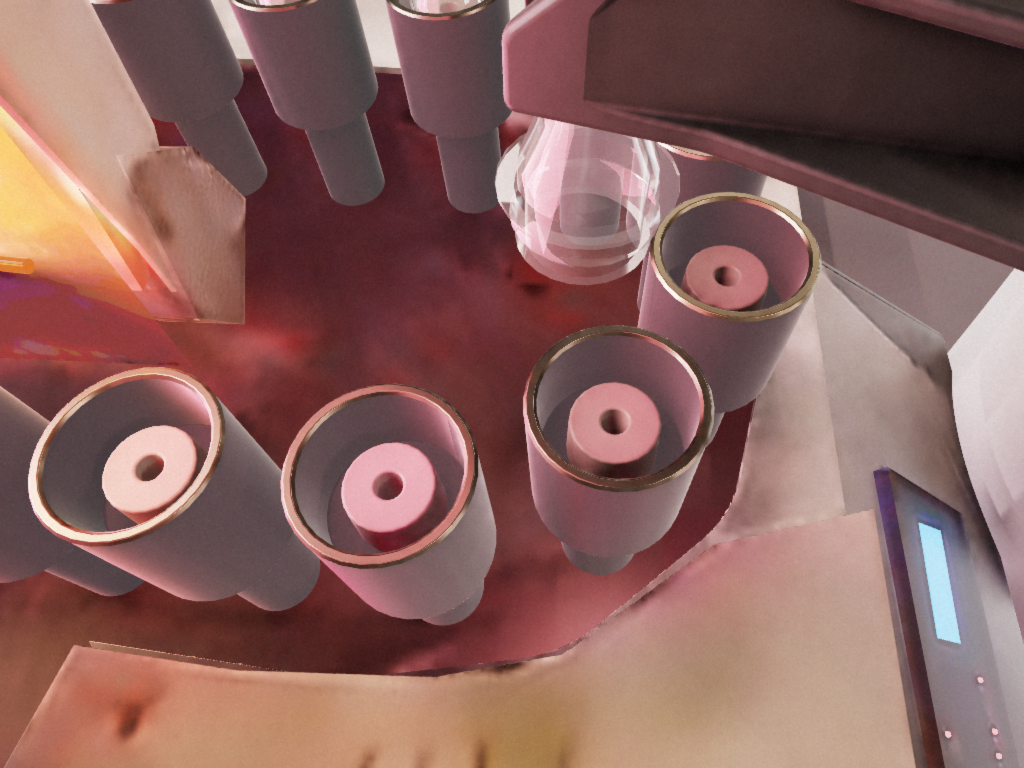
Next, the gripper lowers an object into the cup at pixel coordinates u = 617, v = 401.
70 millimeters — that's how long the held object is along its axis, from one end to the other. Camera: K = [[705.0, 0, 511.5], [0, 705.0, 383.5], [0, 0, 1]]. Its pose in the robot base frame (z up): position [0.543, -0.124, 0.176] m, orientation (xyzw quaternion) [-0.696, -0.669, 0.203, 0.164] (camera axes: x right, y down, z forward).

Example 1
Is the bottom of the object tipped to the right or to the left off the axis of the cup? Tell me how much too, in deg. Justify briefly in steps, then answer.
Bottom at (582,233)
20 mm back along its center line: (589,146)
If it were straight, that would be at (585,149)
The difference has a component of 4.1 px to the right
At about 6.16 px/mm, that's 4.1 / 6.16 = 0.7 mm
Its rear end leans asin(0.7 / 20) = 2° that way, so its bottom points to the left
Final answer: 2 deg left
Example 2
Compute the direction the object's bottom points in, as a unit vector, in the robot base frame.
[0.03, -0.04, -1.00]
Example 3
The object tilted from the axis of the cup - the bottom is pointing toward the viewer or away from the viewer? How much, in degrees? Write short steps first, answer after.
If it were straight, the object would be seen about 42° from end-on
It's seen about 44° from end-on
Its rear end leans 44 - 42 = 2° away from the viewer, so its bottom points toward the viewer
Final answer: 2 deg toward
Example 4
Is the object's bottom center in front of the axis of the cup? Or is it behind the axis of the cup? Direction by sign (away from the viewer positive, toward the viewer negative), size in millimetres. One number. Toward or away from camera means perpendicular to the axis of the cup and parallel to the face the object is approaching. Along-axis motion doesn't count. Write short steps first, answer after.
Bottom at (582,233), cup at (617,401)
Gap along the axis ≈ 27.6 mm
Pushed straight in, it lands at (579,319)
Its miss has a component of 79.2 px away from the viewer
Scale that way ≈ 3.97 px/mm
Offset = 79.2 / 3.97 = 19.9 mm
Final answer: 19.9
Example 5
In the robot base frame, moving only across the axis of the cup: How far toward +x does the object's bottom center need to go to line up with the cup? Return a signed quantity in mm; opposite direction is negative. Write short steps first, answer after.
Move to the right ≈ 9.4 mm, along [0.15, 0.99, 0.00]
Move away from the viewer ≈ -19.9 mm, along [-0.99, 0.15, 0.00]
x: 9.4 × 0.15 + -19.9 × -0.99 = 21.1 mm
Final answer: 21.1
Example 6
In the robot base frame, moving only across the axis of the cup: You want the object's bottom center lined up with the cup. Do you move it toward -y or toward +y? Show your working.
Move to the right ≈ 9.4 mm, along [0.15, 0.99, 0.00]
Move away from the viewer ≈ -19.9 mm, along [-0.99, 0.15, 0.00]
y: 9.4 × 0.99 + -19.9 × 0.15 = 6.3 mm
Final answer: +y
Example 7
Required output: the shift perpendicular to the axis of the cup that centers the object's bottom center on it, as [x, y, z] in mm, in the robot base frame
[21.1, 6.3, 0.0]
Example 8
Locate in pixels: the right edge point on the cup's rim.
(702,408)
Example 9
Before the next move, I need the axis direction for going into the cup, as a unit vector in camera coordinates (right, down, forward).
[0.06, 0.50, 0.86]
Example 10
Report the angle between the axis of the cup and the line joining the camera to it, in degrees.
29
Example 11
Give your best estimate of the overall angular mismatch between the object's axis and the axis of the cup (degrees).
3
